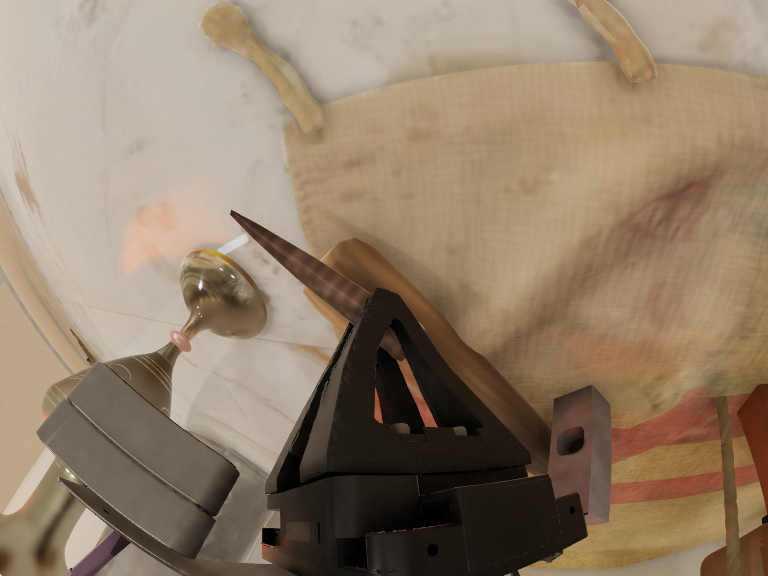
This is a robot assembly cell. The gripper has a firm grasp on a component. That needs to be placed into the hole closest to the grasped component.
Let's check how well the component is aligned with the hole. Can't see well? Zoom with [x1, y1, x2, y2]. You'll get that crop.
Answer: [290, 186, 680, 576]
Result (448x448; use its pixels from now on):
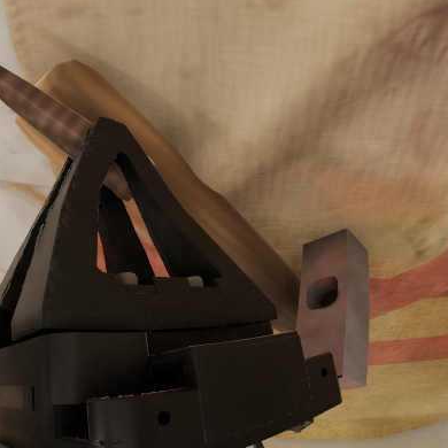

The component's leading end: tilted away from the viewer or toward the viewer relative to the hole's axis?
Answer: toward

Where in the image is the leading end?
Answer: [140, 182]

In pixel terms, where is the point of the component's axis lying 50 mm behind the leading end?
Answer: [30, 103]

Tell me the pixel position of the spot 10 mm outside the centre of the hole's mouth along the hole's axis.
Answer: [312, 285]

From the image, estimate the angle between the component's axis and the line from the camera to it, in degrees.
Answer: 79°

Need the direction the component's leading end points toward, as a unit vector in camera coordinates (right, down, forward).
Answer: [0.81, 0.58, 0.02]

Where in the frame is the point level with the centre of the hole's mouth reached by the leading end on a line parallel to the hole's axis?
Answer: [309, 309]
